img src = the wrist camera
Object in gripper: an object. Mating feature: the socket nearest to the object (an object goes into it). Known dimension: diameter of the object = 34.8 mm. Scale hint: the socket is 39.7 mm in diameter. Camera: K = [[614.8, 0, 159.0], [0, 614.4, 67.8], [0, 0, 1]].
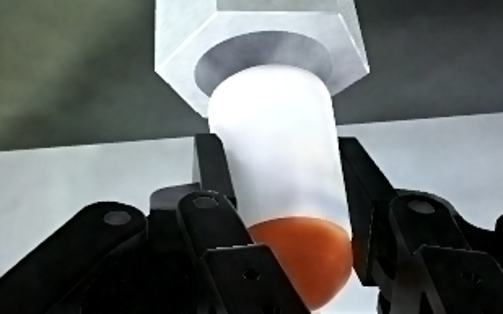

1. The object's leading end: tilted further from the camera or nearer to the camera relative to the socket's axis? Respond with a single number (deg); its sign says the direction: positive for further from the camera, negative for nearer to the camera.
+8

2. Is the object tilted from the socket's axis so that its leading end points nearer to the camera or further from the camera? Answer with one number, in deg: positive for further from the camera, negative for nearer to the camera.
+8

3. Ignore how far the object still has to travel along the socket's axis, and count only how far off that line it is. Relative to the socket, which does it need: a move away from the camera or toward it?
toward

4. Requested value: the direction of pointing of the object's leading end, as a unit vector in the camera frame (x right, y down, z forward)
[0.00, -0.74, 0.68]

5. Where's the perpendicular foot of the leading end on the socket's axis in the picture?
(264, 91)

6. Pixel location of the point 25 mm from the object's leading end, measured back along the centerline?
(278, 173)

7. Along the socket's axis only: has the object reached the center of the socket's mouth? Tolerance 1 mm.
No

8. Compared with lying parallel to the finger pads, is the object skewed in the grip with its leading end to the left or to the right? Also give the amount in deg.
0°

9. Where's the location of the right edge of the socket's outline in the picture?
(333, 65)

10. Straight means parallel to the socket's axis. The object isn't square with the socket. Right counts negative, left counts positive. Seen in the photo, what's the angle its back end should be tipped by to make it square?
2°

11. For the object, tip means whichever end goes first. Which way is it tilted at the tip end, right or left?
left

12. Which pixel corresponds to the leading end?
(267, 99)

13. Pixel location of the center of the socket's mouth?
(262, 72)
